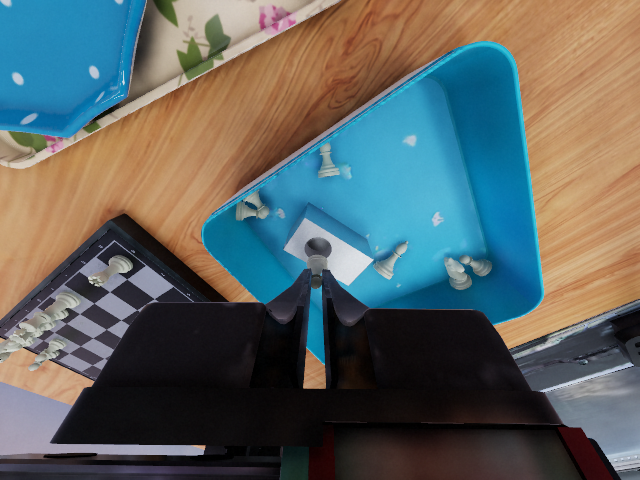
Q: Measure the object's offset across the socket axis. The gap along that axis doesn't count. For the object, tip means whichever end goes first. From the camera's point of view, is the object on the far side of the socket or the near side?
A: The far side
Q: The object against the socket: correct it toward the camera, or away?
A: toward the camera
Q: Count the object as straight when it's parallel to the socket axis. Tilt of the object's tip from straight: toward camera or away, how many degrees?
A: Toward, 11°
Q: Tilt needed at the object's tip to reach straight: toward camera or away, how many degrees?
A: Away, 11°
